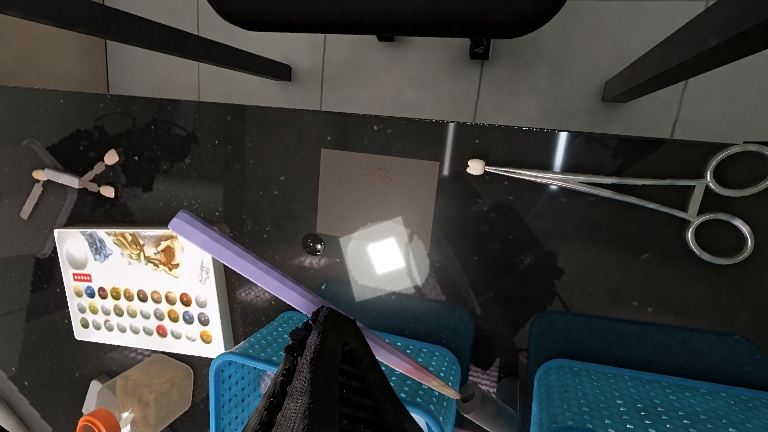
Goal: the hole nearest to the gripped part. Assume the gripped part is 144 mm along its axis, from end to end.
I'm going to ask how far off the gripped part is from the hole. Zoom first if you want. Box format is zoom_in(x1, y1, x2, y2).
zoom_in(410, 332, 510, 432)
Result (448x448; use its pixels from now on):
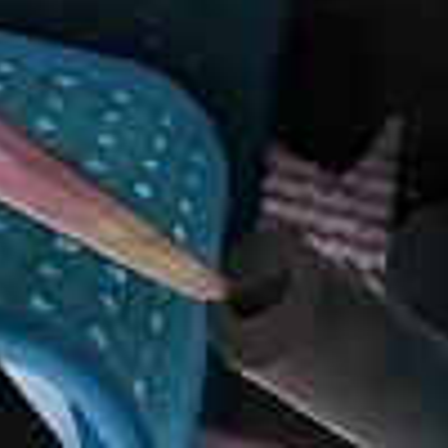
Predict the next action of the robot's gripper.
Shift the gripped part 2.1 mm toward the top of the picture and 3.5 mm nearer to the camera. Then push it straight in.
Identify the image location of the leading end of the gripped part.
(219, 295)
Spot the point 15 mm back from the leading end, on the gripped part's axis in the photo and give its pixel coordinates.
(126, 236)
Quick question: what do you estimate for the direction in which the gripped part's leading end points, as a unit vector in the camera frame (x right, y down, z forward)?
[0.70, 0.58, 0.42]
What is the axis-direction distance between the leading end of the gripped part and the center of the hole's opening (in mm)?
1.6
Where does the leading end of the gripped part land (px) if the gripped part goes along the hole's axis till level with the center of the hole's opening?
(229, 301)
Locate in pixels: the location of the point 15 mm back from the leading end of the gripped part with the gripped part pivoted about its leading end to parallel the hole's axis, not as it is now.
(127, 235)
